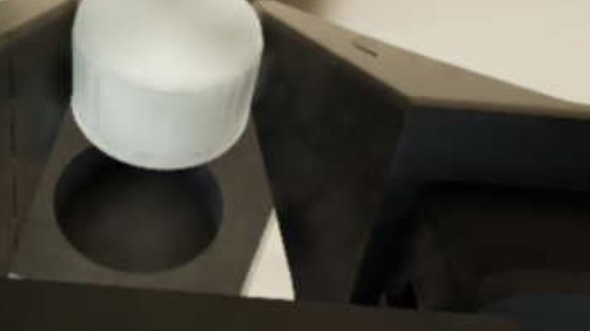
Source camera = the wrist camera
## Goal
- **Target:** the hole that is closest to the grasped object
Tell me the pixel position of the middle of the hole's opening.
[138, 200]
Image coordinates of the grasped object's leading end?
[160, 101]
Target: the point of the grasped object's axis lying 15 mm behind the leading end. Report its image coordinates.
[166, 42]
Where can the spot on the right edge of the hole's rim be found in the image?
[223, 208]
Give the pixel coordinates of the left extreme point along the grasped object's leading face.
[72, 93]
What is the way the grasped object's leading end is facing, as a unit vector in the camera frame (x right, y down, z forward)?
[-0.06, 0.68, 0.74]
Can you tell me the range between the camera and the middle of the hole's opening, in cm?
18.0 cm
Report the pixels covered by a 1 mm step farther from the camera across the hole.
3.8
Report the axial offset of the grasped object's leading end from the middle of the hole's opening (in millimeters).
33.1 mm
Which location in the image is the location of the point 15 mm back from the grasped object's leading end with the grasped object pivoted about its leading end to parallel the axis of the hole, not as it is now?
[166, 40]
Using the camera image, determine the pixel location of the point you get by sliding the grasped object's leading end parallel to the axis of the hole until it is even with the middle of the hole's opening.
[149, 208]
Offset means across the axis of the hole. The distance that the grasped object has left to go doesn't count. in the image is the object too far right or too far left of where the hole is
too far right
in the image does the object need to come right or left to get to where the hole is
left
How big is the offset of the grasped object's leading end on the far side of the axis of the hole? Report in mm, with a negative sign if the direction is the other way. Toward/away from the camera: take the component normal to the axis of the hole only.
-2.0
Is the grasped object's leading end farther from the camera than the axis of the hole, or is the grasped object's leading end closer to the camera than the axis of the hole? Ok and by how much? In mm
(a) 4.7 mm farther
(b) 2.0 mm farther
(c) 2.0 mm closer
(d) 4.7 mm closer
c
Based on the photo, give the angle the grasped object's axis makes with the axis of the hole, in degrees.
1°
